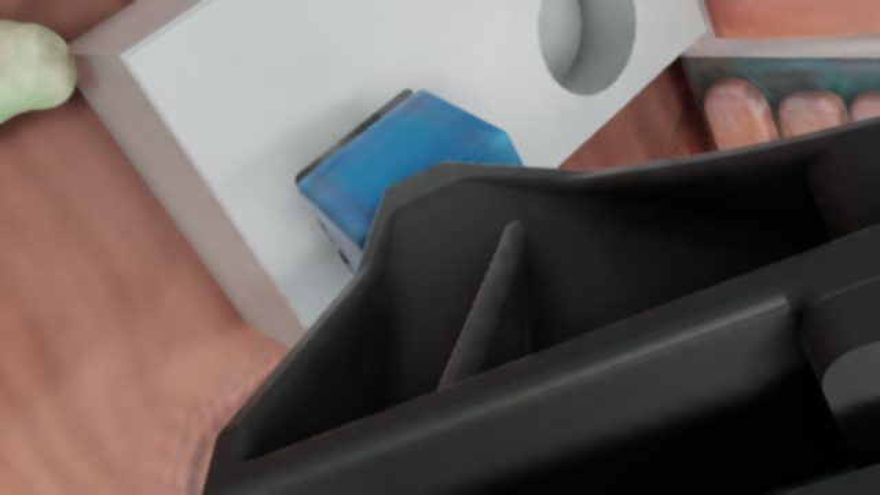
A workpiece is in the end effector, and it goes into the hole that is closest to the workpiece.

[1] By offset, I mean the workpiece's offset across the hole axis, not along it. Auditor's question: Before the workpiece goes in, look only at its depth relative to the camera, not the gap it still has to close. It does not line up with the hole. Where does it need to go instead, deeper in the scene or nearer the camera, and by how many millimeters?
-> Deeper in the scene, 2.7 mm
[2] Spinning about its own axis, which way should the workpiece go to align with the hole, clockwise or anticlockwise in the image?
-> It should go clockwise.
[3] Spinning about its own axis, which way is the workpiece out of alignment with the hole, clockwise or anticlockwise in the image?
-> It's out anticlockwise.
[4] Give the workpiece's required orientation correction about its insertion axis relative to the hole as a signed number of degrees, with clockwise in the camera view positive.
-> 4.7°
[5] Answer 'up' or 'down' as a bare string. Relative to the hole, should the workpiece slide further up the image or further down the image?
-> down
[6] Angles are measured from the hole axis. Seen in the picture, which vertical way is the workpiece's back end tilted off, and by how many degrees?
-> Down, 13.0°
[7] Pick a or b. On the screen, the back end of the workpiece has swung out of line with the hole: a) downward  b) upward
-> a
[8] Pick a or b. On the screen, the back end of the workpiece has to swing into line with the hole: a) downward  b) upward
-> b
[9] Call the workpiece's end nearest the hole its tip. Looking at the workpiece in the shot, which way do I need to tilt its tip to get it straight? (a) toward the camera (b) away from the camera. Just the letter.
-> a
